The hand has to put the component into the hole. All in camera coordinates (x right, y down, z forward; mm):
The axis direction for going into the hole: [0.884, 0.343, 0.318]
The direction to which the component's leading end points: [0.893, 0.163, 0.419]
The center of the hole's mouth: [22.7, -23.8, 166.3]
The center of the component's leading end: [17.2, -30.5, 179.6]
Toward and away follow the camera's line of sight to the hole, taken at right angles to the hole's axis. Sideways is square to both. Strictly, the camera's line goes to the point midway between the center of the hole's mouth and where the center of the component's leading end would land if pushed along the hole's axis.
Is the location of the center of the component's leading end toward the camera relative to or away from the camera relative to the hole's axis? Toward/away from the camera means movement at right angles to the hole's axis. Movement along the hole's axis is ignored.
away
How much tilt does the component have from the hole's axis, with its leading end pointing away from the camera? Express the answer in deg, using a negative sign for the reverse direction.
8
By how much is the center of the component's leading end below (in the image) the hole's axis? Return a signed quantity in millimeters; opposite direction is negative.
-1.2
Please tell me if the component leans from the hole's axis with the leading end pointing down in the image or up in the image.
up
